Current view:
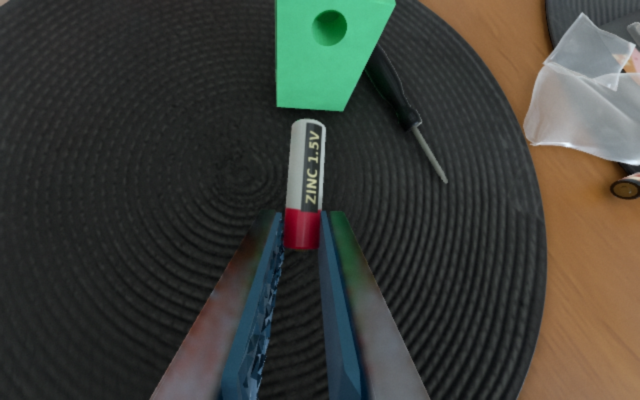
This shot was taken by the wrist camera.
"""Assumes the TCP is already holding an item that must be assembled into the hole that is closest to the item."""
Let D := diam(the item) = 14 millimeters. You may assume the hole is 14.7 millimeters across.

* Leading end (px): [308, 126]
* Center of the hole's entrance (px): [329, 29]
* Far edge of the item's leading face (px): [310, 134]
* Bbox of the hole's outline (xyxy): [311, 9, 347, 46]
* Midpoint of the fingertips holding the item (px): [302, 233]
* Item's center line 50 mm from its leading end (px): [301, 249]
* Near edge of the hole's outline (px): [328, 9]
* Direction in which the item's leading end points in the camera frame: [0.05, -0.99, 0.16]
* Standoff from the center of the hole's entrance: 38.1 mm
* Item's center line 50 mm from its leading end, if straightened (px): [316, 249]
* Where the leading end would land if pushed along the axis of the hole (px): [304, 49]
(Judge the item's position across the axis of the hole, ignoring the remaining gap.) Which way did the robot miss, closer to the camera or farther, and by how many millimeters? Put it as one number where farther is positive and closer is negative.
+7.7 mm
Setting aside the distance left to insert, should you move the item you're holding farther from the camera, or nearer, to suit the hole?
Nearer
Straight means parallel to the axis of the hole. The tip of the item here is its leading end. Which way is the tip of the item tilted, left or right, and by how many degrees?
Right, 7 degrees
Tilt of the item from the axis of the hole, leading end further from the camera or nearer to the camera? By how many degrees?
Nearer, 2°
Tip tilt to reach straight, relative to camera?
2° away from the camera.
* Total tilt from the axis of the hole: 7°
